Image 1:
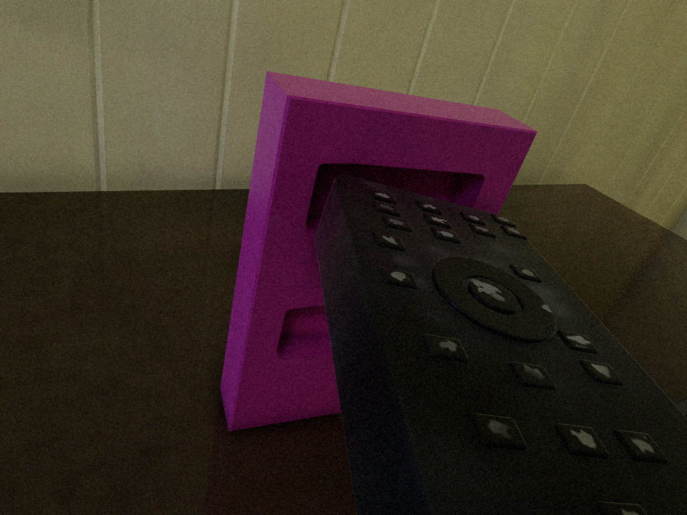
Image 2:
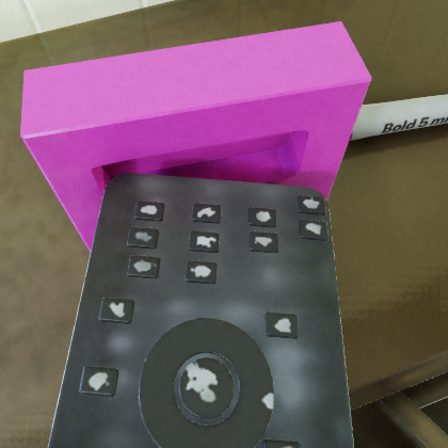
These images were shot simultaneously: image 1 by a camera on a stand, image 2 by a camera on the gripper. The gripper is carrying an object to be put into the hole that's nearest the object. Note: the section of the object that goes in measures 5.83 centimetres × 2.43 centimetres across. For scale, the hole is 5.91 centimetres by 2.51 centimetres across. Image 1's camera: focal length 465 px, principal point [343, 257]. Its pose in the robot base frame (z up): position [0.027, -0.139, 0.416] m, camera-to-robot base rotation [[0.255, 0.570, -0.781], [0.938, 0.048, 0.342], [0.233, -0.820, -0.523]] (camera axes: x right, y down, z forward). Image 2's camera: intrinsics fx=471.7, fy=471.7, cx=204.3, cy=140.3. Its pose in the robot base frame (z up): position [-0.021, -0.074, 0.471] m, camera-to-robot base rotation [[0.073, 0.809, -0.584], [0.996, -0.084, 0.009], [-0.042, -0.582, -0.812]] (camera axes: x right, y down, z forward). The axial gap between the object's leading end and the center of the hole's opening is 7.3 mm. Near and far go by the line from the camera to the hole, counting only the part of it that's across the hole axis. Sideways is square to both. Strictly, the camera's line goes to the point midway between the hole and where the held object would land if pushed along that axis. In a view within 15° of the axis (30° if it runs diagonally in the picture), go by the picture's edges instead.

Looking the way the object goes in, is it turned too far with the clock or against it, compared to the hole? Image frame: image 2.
With it
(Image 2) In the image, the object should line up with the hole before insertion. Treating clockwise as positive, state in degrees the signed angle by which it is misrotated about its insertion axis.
+5°
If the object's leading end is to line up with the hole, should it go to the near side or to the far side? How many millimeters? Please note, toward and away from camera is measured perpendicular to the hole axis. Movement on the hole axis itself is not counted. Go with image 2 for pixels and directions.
3.2 mm to the near side
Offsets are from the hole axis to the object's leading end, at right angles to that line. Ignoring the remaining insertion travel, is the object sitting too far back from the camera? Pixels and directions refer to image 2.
Yes.
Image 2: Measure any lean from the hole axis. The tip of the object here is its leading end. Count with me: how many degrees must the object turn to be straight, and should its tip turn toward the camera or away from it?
2 degrees, toward the camera.
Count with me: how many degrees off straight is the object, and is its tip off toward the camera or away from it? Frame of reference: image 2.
2 degrees, away from the camera.
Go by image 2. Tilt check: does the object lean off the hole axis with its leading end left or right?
right
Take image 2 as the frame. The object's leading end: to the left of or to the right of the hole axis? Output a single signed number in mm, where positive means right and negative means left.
1.7
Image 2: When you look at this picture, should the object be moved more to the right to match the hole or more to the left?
left
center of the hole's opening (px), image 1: [398, 205]
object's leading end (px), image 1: [411, 225]
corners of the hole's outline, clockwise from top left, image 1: [319, 160], [487, 174], [458, 239], [302, 238]
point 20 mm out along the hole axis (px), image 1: [429, 239]
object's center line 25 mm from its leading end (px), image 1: [435, 272]
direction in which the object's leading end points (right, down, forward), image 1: [-0.13, -0.54, 0.83]
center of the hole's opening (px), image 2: [203, 172]
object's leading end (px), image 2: [215, 198]
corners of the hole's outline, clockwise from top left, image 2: [89, 166], [310, 128], [298, 177], [109, 211]
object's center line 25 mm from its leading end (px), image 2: [210, 286]
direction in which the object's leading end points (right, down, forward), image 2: [0.06, -0.80, 0.59]
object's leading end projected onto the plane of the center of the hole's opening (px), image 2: [210, 176]
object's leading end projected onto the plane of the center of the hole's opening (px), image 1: [400, 213]
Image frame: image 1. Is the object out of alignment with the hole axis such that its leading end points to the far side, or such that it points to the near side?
far side
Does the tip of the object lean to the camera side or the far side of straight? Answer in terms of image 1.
It leans to the far side, by 12°.
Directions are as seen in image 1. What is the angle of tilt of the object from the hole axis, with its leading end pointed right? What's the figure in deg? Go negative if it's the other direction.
8
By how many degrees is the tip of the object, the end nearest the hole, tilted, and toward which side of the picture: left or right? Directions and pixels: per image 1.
8° to the right
